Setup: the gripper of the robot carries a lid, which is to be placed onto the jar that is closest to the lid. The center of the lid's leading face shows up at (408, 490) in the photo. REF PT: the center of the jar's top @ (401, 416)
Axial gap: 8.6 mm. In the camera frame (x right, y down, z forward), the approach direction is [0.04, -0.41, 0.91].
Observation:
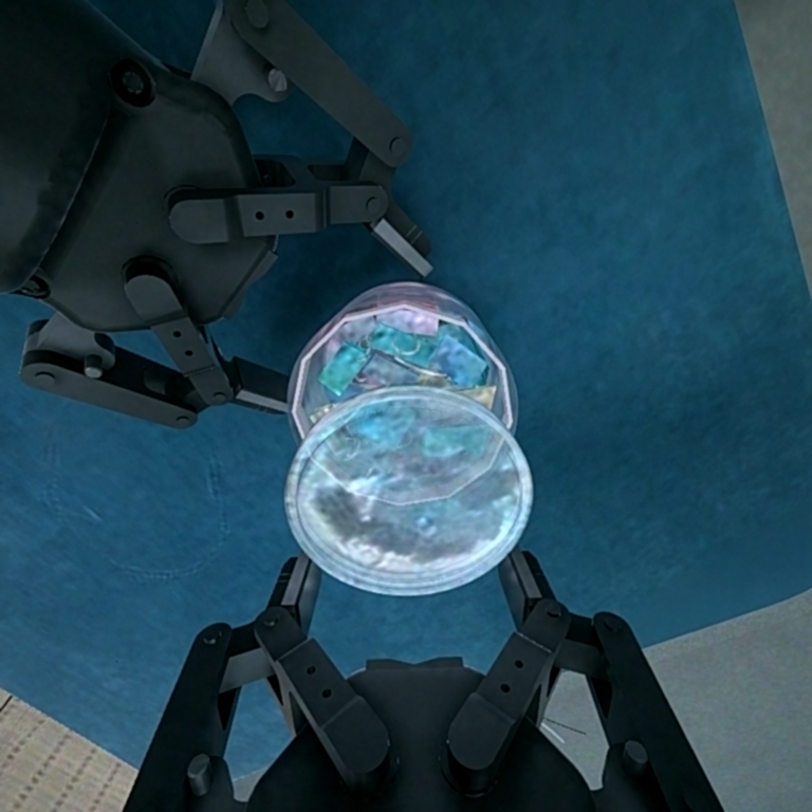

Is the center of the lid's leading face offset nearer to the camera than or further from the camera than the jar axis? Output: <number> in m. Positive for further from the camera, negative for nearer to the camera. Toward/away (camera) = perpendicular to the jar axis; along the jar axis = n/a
0.0316

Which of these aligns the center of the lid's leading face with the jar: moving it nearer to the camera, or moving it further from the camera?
Nearer

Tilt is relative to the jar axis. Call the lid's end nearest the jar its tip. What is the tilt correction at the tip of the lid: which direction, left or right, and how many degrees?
Right, 4°

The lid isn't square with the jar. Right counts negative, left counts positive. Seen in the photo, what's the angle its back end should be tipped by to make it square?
4°

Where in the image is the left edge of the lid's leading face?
(291, 485)

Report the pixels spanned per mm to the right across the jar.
2.4

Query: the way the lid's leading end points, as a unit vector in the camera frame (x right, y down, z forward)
[-0.02, -0.42, 0.91]

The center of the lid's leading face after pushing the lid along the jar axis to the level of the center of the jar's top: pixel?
(409, 479)
